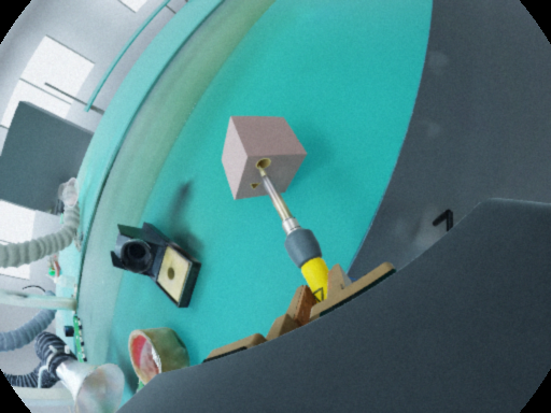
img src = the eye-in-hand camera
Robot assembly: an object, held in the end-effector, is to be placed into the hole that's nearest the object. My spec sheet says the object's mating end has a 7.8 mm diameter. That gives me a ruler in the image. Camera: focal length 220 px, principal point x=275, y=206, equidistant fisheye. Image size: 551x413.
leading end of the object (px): x=259, y=165

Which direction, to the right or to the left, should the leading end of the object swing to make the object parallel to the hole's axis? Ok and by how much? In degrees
right, 3 degrees

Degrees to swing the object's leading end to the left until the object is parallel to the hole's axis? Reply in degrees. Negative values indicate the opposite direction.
-3
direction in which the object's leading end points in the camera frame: [-0.39, -0.75, 0.54]
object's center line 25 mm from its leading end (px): x=270, y=187

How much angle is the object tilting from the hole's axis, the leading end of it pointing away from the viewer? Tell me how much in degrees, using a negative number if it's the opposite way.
7

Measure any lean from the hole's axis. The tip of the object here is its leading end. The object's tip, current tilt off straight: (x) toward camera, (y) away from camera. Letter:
y
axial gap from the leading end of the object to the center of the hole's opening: 1.1 mm
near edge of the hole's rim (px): x=261, y=159
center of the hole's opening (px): x=263, y=163
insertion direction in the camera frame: [-0.36, -0.83, 0.43]
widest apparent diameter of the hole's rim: 13 px
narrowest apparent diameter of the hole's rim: 8 px
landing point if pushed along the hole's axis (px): x=258, y=164
